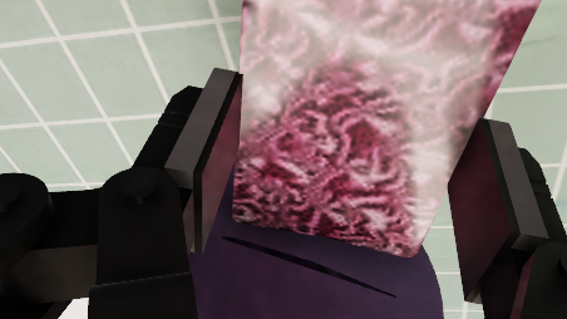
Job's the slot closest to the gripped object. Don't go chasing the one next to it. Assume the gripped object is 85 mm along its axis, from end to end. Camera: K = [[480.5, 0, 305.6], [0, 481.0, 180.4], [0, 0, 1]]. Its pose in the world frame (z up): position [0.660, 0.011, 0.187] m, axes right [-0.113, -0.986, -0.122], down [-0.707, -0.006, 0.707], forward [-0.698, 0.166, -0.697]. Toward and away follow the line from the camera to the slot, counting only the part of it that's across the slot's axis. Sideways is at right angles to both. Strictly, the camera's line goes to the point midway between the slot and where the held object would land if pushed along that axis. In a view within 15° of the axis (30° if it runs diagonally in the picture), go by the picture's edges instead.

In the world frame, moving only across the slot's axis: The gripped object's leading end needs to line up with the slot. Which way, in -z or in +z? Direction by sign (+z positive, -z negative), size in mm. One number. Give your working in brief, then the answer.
Move right ≈ 1.8 mm, along [-0.43, -0.82, 0.38]
Move away from the camera ≈ -6.1 mm, along [-0.18, -0.34, -0.92]
z: 1.8 × 0.38 + -6.1 × -0.92 = 6.3 mm
Answer: 6.3
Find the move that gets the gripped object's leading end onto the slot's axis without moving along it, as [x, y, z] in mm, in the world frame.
[0.3, 0.6, 6.3]
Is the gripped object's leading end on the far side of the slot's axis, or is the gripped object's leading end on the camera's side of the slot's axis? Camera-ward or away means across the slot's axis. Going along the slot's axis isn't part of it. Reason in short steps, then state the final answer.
Leading end at (323, 238), slot at (312, 265)
Gap along the axis ≈ 5.8 mm
Pushed straight in, it lands at (316, 248)
Its miss has a component of 15.7 px away from the camera
Scale that way ≈ 2.57 px/mm
Offset = 15.7 / 2.57 = 6.1 mm
Answer: Far side
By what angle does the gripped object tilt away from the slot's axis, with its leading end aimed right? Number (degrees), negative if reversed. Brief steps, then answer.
Leading end at (323, 238)
50 mm back along its center line: (359, 103)
If it were straight, that would be at (406, 120)
The difference has a component of 48.1 px left
At about 4.36 px/mm, that's 48.1 / 4.36 = 11.0 mm
Its back end leans asin(11.0 / 50) = 13° that way, so its leading end points right
Answer: 13
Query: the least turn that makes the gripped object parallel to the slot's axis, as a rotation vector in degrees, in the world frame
[-1, -2, -13]
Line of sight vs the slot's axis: 38°
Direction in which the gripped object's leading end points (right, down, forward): [-0.14, 0.71, 0.69]
